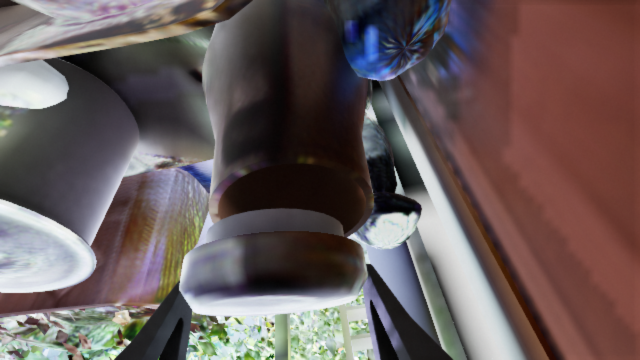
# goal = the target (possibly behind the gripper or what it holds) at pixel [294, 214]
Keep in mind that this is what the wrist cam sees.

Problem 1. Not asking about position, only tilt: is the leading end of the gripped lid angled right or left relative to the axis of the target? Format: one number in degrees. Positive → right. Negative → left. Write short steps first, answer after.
Leading end at (277, 236)
30 mm back along its center line: (278, 301)
If it were straight, that would be at (277, 297)
The difference has a component of 0.4 px right
At about 2.32 px/mm, that's 0.4 / 2.32 = 0.2 mm
Its tail end leans asin(0.2 / 30) = 0° that way
=> 0
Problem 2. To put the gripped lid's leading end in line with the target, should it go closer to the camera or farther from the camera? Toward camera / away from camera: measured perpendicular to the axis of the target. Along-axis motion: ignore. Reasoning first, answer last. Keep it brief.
Leading end at (277, 236), target at (294, 214)
Gap along the axis ≈ 7.0 mm
Pushed straight in, it lands at (277, 224)
Its miss has a component of 9.3 px farther from the camera
Scale that way ≈ 1.1 px/mm
Offset = 9.3 / 1.1 = 8.5 mm
=> Closer
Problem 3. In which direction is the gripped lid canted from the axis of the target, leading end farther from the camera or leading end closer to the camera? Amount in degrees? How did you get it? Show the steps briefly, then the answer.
If it were straight, the gripped lid would be seen about 60° from end-on
It's seen about 71° from end-on
Its tail end leans 71 - 60 = 11° farther from the camera, so its leading end points closer to the camera
=> 11° closer
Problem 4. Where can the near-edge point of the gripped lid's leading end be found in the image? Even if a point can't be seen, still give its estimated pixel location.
(274, 208)
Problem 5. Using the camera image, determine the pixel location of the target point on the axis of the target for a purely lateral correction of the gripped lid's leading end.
(294, 226)
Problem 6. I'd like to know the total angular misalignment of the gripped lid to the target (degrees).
11
